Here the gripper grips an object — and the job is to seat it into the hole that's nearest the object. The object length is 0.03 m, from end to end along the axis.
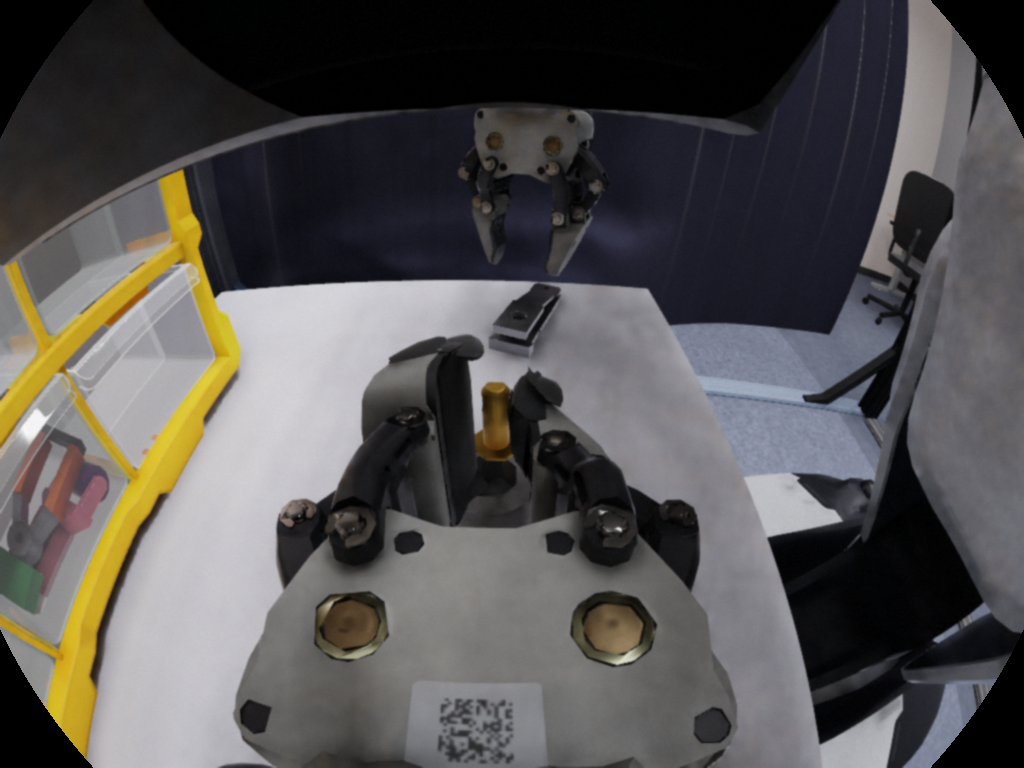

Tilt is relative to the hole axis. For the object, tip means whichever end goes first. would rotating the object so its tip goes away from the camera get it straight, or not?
yes

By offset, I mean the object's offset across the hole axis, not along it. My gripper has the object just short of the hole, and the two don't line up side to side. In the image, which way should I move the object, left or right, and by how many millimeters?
Left, 3 mm
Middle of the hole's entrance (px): [490, 474]
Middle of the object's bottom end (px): [496, 444]
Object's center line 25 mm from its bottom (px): [495, 395]
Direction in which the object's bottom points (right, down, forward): [-0.01, 0.79, 0.61]
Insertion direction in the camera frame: [-0.03, 0.76, 0.65]
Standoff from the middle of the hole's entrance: 20 mm
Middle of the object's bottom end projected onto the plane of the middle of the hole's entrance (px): [496, 474]
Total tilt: 3°
